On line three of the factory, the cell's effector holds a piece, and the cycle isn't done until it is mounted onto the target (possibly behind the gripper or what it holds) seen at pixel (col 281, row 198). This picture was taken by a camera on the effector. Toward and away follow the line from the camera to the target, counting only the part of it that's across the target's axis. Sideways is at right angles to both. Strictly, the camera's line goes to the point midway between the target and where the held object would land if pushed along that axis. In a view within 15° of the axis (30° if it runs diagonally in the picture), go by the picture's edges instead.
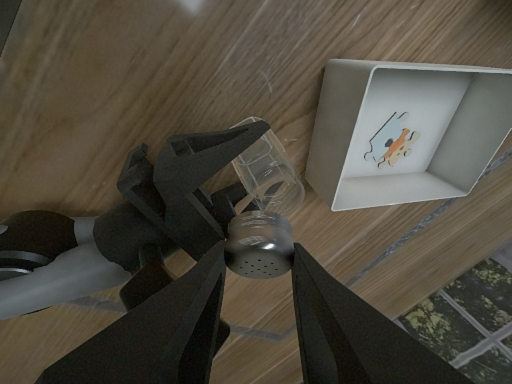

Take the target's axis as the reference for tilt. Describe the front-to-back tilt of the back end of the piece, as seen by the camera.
Leaning away from the camera
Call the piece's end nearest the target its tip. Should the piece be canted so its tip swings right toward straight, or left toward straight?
Left
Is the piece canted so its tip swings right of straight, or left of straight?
Right
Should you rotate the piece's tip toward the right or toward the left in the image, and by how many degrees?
Toward the left, 19°
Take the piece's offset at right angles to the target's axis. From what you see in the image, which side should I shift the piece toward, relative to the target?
The right
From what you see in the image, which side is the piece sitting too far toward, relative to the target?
The left
